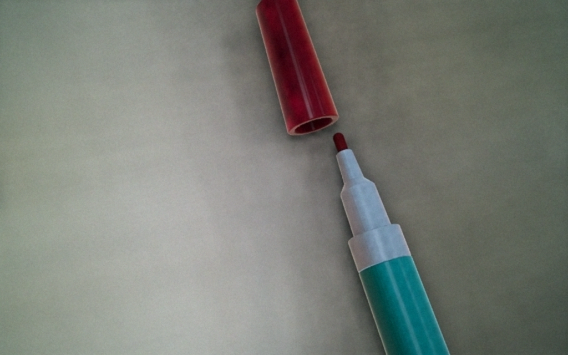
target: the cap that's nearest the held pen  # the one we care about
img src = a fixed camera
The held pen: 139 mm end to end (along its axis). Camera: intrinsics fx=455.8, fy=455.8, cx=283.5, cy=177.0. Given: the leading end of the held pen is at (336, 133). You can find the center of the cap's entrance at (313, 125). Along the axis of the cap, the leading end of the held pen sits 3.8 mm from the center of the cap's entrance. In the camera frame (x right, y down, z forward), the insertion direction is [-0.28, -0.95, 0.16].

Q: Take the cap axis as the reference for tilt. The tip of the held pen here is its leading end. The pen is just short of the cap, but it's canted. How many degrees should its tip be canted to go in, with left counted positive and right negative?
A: -2°
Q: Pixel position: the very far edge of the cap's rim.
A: (315, 130)
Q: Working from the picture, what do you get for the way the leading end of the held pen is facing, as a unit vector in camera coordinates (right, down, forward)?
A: [-0.28, -0.90, 0.34]
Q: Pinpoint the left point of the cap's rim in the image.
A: (294, 131)
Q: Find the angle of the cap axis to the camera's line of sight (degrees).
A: 76 degrees
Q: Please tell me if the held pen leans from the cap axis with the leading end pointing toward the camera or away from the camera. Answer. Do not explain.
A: Away
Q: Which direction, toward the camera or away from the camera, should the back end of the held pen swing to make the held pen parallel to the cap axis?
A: Away
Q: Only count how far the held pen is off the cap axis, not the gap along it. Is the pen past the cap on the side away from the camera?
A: Yes
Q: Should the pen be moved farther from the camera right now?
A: No
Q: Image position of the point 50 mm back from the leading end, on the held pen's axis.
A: (392, 285)
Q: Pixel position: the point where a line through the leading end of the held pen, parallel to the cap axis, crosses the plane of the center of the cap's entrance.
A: (333, 122)
